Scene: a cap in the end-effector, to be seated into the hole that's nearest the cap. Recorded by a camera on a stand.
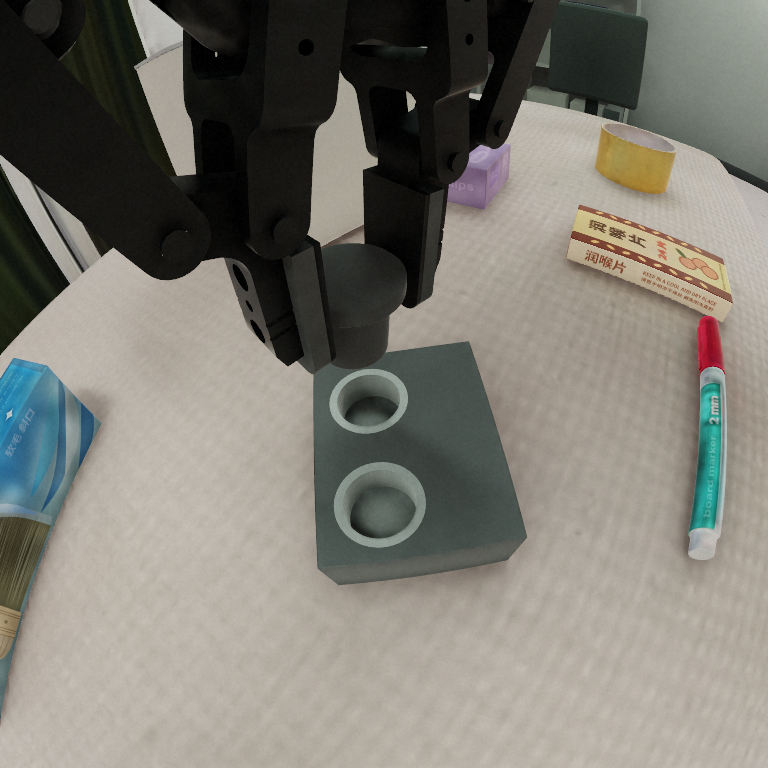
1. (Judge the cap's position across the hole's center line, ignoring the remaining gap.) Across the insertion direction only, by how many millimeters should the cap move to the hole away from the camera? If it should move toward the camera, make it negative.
+2 mm
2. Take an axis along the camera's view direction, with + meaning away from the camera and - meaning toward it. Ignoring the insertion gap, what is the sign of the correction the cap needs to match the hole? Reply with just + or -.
+
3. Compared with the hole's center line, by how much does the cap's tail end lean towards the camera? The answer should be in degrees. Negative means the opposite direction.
1
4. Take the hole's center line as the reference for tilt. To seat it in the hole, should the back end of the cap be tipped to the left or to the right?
left
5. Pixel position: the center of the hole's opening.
(368, 399)
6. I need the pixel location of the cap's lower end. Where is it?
(353, 344)
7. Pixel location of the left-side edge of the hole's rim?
(337, 406)
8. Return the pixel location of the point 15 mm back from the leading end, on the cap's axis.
(350, 308)
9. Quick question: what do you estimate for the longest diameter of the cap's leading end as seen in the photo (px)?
69
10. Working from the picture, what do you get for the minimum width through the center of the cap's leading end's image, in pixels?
50
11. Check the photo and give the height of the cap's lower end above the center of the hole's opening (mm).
32
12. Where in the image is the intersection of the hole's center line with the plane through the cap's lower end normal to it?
(355, 340)
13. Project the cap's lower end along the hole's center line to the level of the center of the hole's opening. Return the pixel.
(366, 403)
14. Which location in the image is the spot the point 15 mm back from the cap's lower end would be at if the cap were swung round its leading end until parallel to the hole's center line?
(345, 308)
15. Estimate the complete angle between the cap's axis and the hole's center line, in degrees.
6
